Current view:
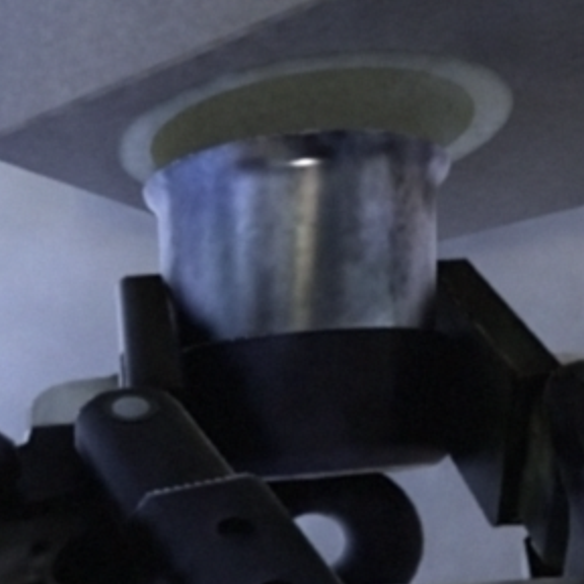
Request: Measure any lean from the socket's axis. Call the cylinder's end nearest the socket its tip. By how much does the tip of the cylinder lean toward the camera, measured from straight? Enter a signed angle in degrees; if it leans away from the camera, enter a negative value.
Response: 3°
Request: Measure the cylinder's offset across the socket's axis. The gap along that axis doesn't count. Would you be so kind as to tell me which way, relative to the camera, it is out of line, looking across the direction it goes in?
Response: Away from the camera
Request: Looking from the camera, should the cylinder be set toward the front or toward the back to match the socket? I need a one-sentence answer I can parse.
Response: It should be set toward the front.
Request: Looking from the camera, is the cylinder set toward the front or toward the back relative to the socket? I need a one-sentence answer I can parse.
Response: It is set toward the back.
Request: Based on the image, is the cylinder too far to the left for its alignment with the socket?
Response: Yes
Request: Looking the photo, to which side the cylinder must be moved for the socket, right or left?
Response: Right
